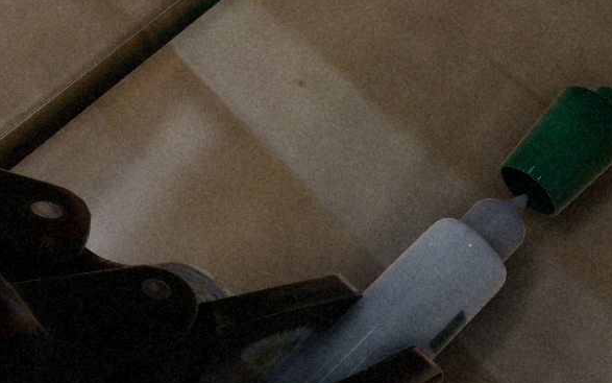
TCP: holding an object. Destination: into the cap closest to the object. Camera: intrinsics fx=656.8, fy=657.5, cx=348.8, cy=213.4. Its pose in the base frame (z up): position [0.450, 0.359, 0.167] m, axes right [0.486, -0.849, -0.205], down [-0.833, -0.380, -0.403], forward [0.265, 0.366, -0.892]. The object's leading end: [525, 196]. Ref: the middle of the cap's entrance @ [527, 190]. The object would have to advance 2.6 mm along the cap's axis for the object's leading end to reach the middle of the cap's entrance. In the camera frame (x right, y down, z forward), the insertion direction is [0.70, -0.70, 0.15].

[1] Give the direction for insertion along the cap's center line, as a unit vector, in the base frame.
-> [0.96, -0.27, 0.00]
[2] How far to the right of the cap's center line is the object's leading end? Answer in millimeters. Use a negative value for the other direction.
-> 0.5
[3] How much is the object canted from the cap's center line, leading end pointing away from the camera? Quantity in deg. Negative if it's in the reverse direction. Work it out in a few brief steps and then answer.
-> Leading end at [525, 196]
30 mm back along its center line: [421, 301]
If it were straight, that would be at [422, 305]
The difference has a component of 1.4 px nearer to the camera
At about 0.7 px/mm, that's 1.4 / 0.7 = 2.0 mm
Its rear end leans asin(2.0 / 30) = 4° that way, so its leading end points further from the camera
Final answer: 4
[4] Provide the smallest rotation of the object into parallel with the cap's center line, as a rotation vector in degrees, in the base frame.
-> [-1, -4, 0]
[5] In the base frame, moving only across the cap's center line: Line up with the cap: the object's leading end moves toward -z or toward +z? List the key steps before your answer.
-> Move to the right ≈ -0.5 mm, along [-0.26, -0.93, -0.27]
Move further from the camera ≈ 4.0 mm, along [0.08, 0.26, -0.96]
z: -0.5 × -0.27 + 4.0 × -0.96 = -3.7 mm
Final answer: -z
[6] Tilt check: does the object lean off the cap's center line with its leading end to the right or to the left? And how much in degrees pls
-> right, 1°
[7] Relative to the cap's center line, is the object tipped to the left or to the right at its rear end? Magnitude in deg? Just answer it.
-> left, 1°
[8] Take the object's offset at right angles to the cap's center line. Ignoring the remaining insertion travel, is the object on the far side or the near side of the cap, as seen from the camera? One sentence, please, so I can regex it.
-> It is on the near side.
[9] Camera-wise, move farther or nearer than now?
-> Farther
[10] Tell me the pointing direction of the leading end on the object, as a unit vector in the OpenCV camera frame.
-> [0.71, -0.67, 0.21]
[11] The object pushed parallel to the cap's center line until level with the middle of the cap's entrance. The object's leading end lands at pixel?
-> [534, 187]
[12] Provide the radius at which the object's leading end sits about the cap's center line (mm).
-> 4.0 mm
